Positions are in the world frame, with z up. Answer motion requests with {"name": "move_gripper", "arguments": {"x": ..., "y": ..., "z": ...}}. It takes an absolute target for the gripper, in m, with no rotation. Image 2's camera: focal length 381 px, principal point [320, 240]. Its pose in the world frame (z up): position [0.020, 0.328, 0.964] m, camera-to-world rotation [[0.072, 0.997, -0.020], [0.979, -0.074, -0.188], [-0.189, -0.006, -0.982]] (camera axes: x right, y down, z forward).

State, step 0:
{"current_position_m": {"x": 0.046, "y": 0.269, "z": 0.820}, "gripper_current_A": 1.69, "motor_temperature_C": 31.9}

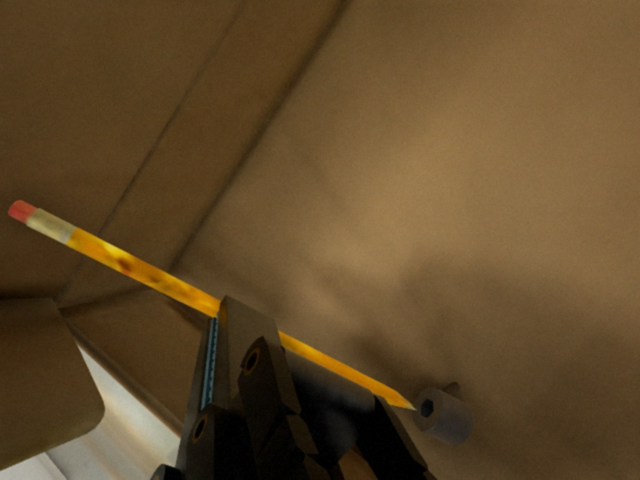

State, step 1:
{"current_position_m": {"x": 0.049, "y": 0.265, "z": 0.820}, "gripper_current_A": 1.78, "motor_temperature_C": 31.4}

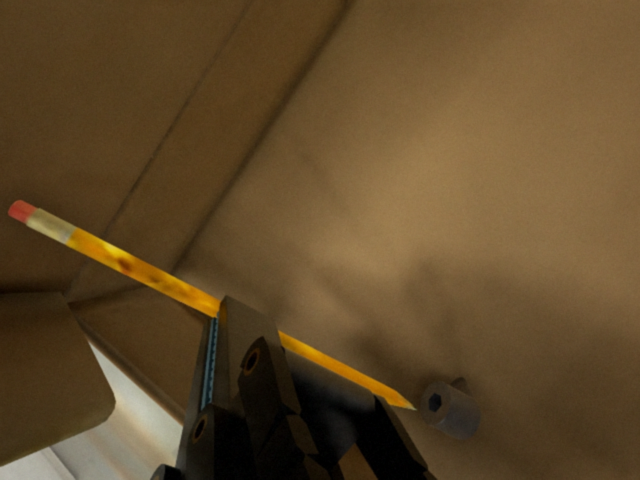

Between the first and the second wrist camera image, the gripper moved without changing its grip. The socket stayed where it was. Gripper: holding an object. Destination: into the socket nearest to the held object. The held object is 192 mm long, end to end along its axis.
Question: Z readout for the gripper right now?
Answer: 0.820 m
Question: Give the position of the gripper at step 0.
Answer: {"x": 0.046, "y": 0.269, "z": 0.820}
